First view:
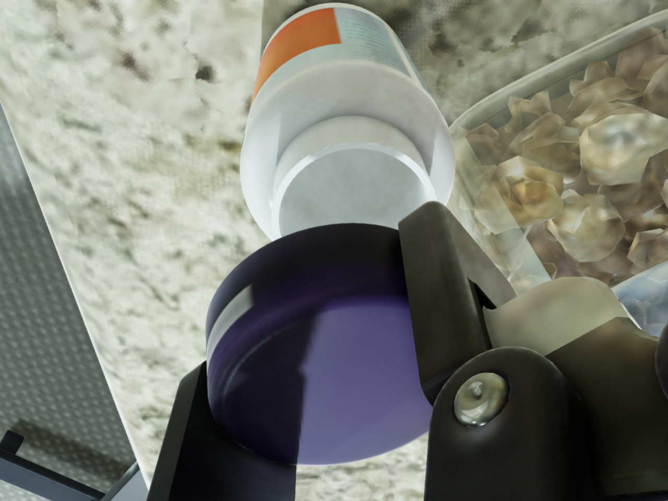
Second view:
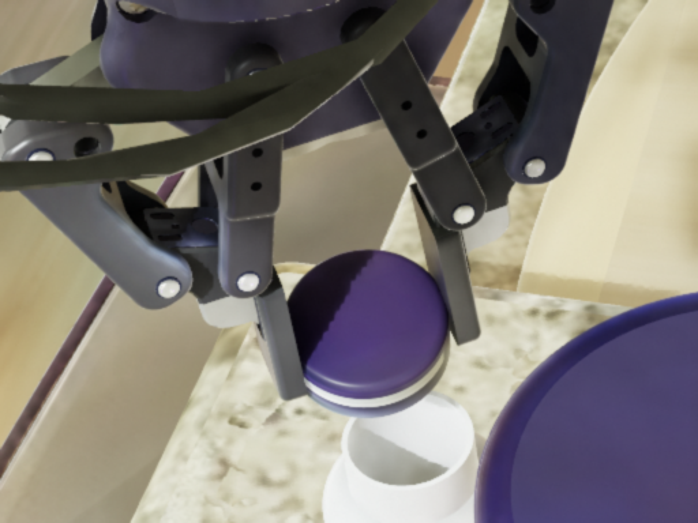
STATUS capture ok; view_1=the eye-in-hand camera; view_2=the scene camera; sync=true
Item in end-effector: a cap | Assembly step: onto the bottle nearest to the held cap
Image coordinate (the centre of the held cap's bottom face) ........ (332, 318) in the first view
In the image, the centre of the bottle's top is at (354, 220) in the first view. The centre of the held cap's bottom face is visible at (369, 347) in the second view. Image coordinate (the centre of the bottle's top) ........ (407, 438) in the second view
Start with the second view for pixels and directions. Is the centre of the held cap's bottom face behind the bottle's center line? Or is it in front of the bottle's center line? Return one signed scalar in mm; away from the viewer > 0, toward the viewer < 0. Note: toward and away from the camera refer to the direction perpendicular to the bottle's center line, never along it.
2.6

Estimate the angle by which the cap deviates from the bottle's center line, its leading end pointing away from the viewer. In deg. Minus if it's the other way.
14

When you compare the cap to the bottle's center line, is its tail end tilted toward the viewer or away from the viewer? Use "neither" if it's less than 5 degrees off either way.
toward

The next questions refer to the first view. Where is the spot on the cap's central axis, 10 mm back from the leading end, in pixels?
(344, 367)

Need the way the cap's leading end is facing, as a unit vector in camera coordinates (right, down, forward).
[-0.18, -0.65, 0.74]

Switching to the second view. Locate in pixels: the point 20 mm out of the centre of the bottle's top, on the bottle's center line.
(398, 386)

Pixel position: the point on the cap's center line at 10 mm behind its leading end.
(366, 326)

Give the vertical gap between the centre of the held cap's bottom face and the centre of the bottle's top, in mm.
32.9 mm

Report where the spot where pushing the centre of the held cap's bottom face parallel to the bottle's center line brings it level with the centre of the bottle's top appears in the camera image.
(385, 434)

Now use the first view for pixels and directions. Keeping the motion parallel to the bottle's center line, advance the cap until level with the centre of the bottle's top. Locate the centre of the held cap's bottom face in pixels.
(325, 222)

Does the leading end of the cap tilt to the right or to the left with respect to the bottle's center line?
left

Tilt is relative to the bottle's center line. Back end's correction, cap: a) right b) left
b

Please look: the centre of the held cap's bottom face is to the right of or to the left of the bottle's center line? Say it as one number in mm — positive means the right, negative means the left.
-5.9

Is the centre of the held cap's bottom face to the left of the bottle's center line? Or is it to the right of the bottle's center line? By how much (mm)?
left, 5.9 mm
